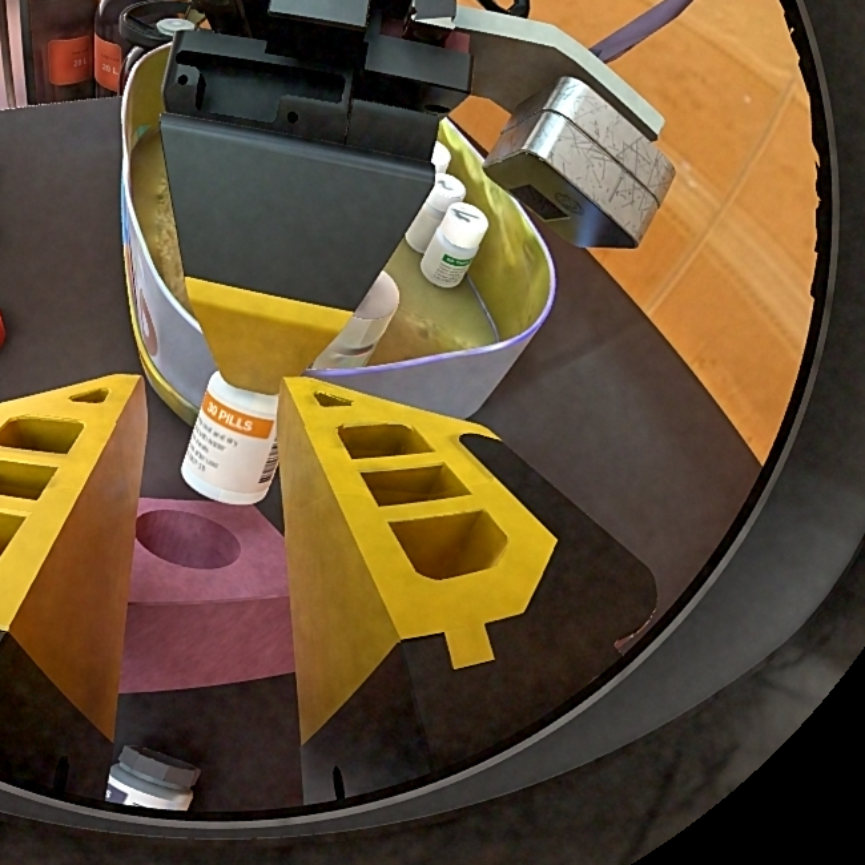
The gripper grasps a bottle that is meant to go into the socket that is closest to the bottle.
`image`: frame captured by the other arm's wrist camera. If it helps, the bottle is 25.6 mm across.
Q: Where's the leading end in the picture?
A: [223, 482]

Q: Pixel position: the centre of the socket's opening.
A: [187, 537]

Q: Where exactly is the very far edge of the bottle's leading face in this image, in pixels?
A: [228, 464]

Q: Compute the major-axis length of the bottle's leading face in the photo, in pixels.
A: 88 px

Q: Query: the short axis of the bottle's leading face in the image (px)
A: 39 px

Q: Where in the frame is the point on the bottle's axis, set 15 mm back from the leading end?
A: [238, 439]

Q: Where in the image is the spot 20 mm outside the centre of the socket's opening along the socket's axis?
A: [205, 478]

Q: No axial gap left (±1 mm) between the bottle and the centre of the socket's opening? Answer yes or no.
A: No

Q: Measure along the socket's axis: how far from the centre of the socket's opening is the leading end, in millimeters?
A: 15.4 mm

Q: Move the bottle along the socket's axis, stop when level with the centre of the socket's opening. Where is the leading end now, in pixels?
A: [209, 525]

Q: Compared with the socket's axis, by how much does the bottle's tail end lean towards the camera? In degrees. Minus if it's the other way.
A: +3

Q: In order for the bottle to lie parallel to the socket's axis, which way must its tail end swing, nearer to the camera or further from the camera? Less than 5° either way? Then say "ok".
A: ok

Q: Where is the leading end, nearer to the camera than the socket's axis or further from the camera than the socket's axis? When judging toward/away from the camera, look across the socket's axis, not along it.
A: Further

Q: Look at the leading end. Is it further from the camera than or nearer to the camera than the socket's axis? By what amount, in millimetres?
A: Further, 11.0 mm

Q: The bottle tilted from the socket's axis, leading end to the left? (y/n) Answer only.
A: Yes
